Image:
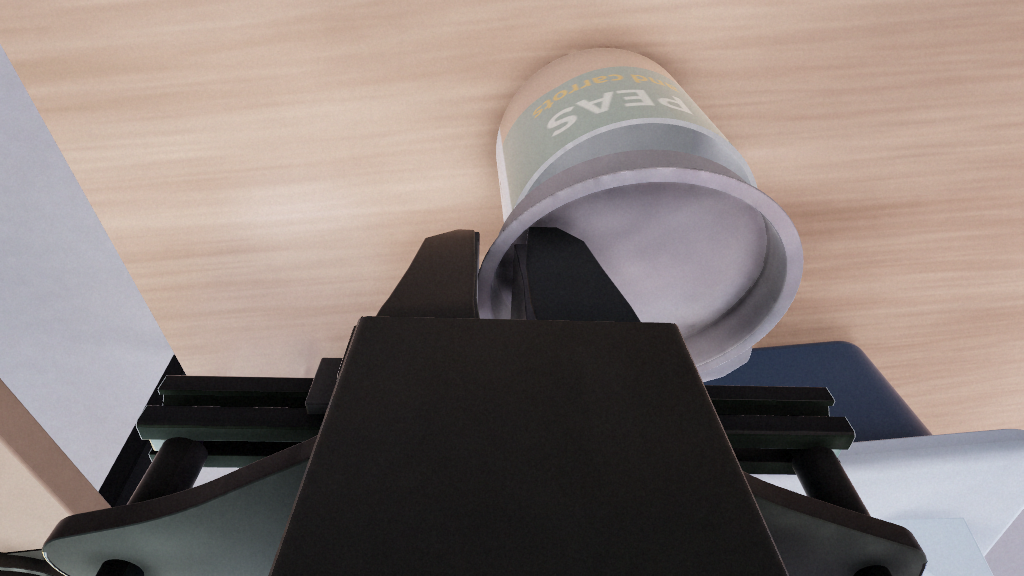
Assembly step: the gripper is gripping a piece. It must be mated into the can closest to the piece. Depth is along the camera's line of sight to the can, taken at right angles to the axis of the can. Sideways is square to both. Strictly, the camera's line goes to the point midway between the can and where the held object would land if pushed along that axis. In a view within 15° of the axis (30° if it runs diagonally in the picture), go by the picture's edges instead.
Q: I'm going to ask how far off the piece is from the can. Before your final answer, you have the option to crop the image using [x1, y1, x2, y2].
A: [290, 0, 750, 460]
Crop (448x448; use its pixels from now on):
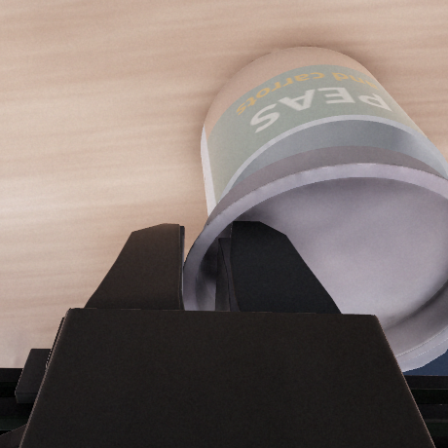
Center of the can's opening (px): [334, 233]
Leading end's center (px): [329, 257]
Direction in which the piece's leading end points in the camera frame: [-0.01, -0.73, 0.68]
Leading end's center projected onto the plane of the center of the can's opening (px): [313, 217]

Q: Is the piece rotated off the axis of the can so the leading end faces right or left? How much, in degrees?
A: 7.3° right

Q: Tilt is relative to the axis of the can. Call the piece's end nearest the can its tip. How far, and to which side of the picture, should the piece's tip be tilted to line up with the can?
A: 7.3° to the left

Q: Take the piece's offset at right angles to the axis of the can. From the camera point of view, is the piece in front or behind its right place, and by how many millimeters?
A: In front, 7.3 mm

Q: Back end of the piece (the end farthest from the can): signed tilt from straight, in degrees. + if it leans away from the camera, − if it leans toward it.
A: 7.9°

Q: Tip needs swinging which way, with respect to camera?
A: Away from the camera.
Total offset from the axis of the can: 7.9 mm
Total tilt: 10.8°
